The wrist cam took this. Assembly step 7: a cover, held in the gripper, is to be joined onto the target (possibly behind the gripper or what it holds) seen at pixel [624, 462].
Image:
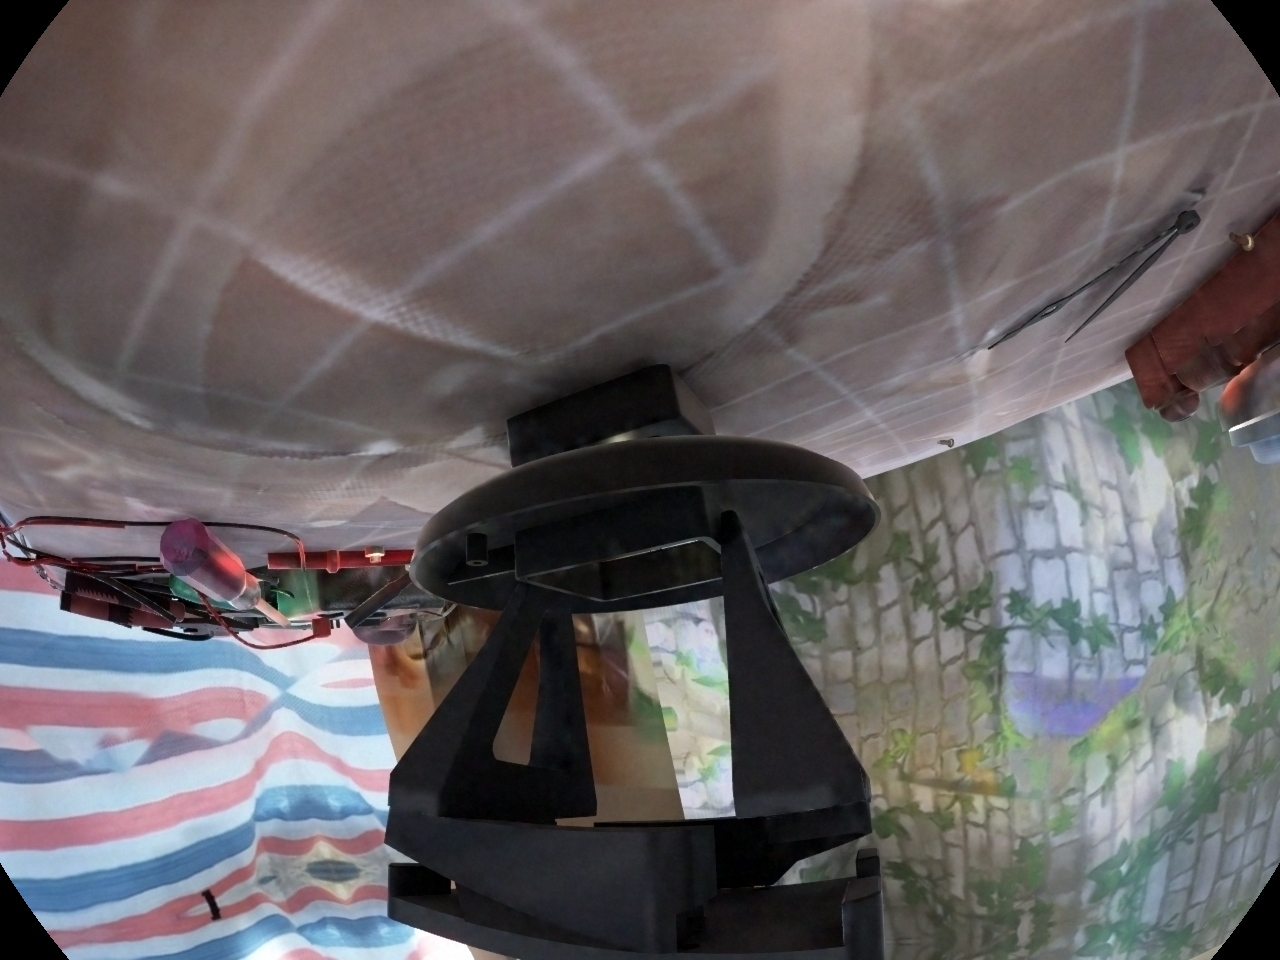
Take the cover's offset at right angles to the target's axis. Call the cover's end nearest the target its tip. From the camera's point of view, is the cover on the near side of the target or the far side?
The far side.

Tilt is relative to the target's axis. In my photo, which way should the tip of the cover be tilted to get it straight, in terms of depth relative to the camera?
Toward the camera

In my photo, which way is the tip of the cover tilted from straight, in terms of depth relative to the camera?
Away from the camera

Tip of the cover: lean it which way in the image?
Left
